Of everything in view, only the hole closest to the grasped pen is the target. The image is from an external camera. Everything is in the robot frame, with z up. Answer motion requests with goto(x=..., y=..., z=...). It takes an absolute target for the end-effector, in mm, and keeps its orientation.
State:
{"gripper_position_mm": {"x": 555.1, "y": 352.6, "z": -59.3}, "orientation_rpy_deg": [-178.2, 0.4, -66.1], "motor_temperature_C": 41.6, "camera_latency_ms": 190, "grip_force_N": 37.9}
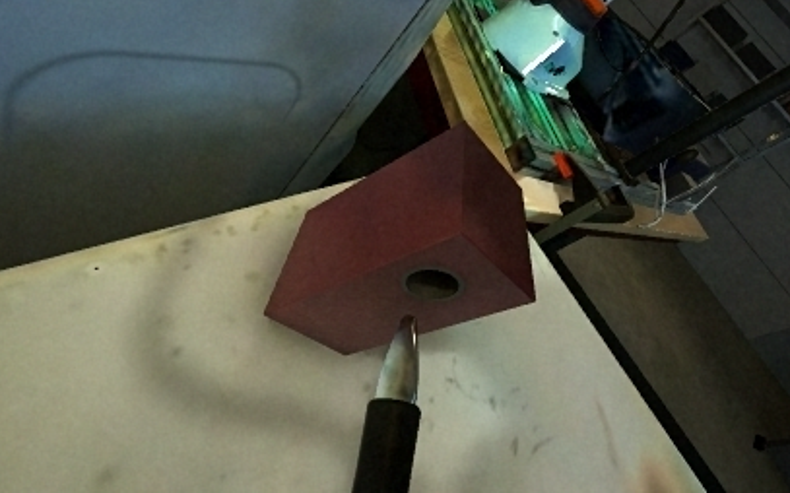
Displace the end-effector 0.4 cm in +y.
goto(x=555.1, y=356.6, z=-59.3)
